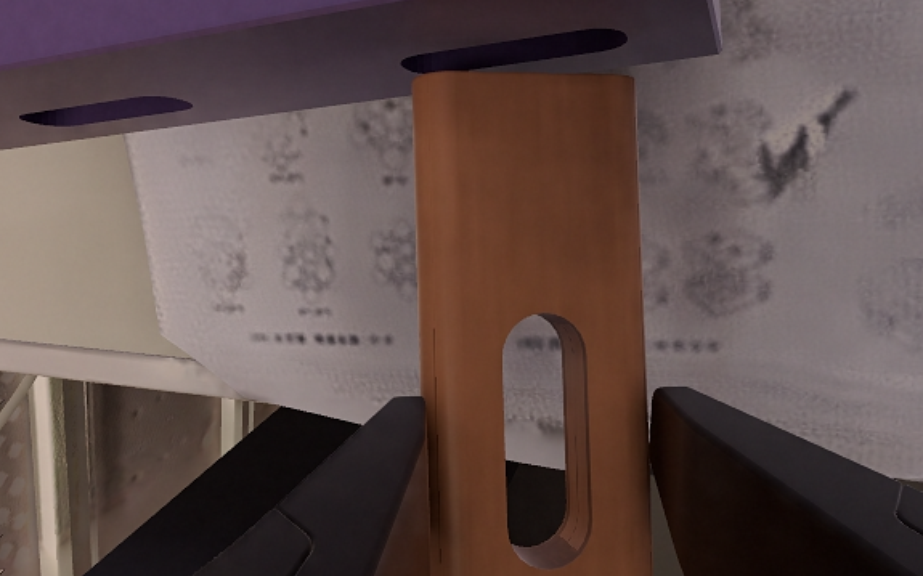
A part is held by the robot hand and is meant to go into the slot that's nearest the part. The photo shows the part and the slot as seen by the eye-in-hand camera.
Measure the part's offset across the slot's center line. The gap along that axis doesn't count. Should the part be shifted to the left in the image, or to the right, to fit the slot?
It should be shifted to the left.
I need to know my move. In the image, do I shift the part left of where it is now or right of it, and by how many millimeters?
Left of it, 1.6 mm
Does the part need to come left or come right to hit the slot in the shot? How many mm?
Left, 1.6 mm
